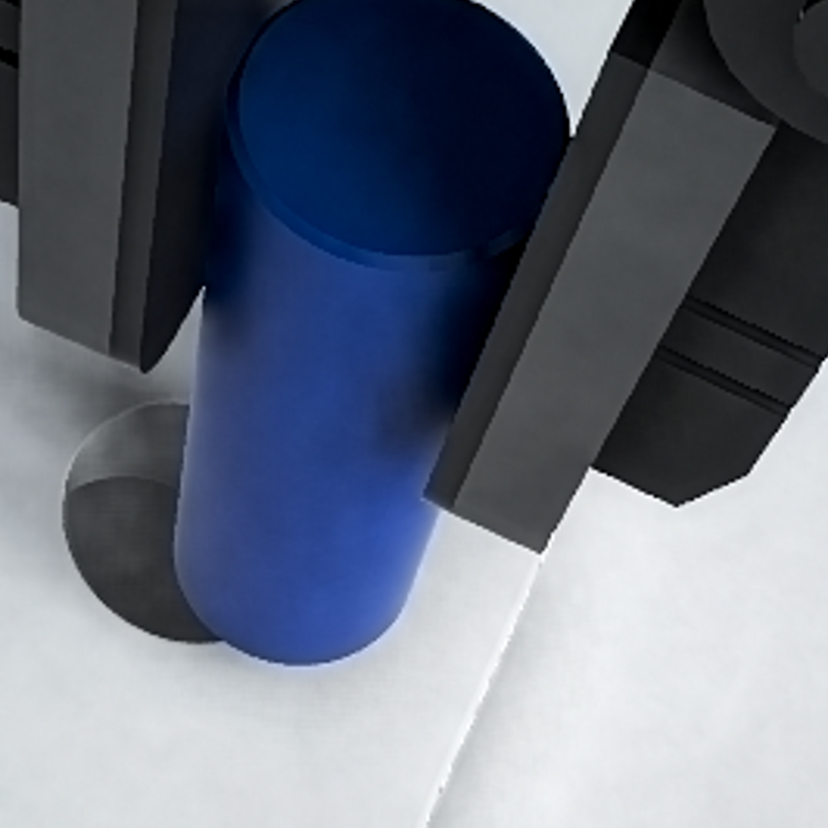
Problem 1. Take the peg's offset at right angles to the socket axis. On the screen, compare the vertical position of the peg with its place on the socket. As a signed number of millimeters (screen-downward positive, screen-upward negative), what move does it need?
-2.6 mm

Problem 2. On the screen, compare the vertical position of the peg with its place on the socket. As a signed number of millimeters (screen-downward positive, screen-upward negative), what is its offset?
+2.6 mm

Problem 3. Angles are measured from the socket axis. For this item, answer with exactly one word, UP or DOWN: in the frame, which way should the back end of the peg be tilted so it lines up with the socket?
DOWN

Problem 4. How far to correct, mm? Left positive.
6.5 mm

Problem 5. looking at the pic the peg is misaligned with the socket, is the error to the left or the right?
to the right

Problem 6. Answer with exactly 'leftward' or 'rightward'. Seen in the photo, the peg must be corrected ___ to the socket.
leftward

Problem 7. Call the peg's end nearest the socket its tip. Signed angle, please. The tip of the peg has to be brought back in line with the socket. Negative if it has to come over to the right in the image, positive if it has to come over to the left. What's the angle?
12.8°

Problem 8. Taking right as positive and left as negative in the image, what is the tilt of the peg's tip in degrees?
12.8°

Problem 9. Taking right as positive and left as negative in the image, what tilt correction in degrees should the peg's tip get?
-12.8°
